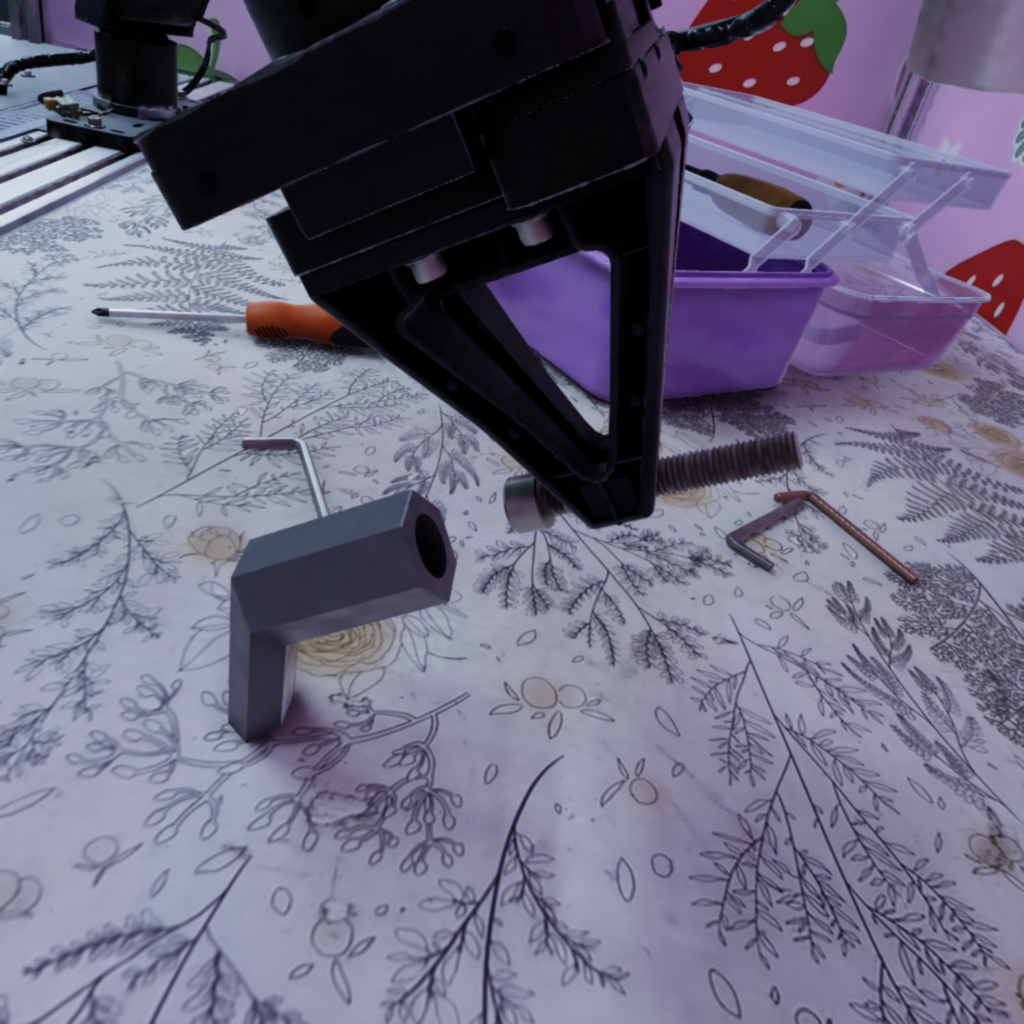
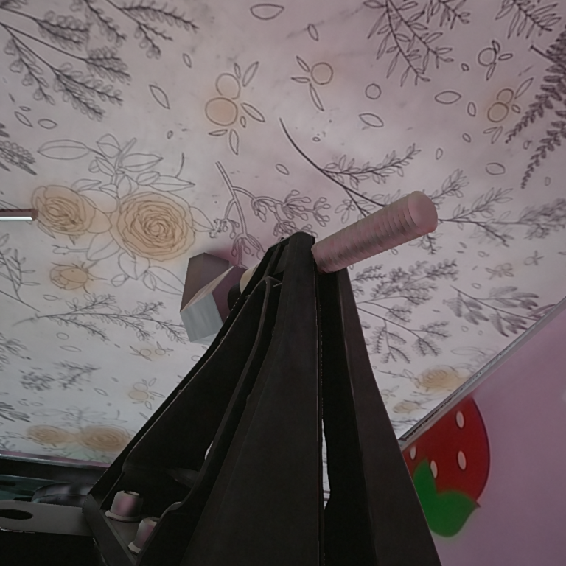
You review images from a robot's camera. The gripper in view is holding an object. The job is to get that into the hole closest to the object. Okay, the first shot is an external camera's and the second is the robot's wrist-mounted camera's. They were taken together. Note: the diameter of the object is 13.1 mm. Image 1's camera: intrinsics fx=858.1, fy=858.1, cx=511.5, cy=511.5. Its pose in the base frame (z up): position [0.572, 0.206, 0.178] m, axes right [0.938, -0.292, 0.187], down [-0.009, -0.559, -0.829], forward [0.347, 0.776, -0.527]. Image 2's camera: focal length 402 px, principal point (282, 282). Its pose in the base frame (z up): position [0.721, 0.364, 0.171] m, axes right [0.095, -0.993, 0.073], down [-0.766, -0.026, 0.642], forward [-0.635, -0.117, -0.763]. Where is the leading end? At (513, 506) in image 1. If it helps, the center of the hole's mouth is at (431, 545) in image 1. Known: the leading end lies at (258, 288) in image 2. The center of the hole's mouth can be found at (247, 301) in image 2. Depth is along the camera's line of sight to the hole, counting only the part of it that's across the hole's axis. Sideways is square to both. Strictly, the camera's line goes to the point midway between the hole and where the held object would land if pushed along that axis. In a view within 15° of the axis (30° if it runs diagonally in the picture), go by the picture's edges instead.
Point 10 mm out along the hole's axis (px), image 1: (470, 534)
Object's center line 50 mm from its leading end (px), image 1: (736, 462)
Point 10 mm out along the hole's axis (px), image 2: (259, 295)
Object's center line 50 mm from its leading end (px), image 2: (375, 233)
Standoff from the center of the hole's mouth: 20.4 mm
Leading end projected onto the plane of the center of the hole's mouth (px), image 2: (234, 300)
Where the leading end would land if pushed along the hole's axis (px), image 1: (433, 529)
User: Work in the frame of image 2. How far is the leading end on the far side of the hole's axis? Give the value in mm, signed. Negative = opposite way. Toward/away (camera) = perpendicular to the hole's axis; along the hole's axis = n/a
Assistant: -4.5
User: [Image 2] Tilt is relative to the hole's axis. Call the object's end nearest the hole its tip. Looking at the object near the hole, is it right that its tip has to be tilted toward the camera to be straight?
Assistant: No
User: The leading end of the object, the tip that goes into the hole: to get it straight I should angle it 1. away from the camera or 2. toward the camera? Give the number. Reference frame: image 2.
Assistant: 1
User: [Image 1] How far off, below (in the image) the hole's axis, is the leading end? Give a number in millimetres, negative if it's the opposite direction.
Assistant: -3.5
